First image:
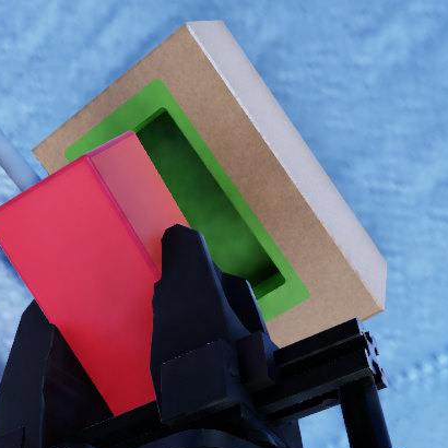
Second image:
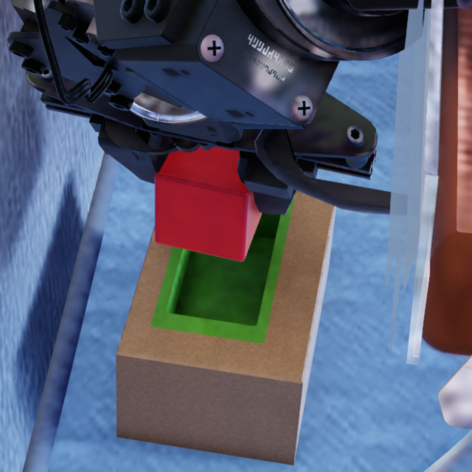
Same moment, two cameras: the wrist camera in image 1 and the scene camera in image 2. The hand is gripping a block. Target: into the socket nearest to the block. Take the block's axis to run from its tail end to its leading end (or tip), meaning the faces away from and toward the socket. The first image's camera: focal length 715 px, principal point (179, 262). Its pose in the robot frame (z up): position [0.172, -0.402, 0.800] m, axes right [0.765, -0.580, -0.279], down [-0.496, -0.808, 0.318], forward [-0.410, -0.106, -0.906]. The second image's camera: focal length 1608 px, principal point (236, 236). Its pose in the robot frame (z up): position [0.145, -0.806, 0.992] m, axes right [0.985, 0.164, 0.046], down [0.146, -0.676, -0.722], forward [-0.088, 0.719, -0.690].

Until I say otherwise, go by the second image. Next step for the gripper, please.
Twist the block 6° counterclockwise, as seen from its tail end. Move the block 2.1 mm right. Then guide it straight in.
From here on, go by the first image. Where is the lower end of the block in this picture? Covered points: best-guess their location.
(148, 260)
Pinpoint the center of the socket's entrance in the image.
(185, 223)
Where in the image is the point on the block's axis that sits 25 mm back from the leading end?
(113, 298)
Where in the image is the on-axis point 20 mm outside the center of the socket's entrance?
(164, 243)
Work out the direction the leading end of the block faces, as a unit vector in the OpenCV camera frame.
[0.27, -0.34, 0.90]
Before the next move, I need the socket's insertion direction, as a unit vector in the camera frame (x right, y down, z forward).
[0.28, -0.32, 0.91]
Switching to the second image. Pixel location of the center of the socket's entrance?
(226, 256)
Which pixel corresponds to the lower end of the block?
(223, 191)
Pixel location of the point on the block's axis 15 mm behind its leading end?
(225, 157)
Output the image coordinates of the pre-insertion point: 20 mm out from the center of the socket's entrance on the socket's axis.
(228, 213)
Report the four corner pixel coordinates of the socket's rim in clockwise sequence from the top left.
(198, 191), (283, 203), (256, 326), (165, 312)
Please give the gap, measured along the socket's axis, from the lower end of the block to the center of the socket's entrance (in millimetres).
29.7 mm
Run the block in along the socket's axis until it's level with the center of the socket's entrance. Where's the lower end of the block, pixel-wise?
(220, 256)
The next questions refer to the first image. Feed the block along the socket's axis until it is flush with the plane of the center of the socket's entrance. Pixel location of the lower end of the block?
(180, 228)
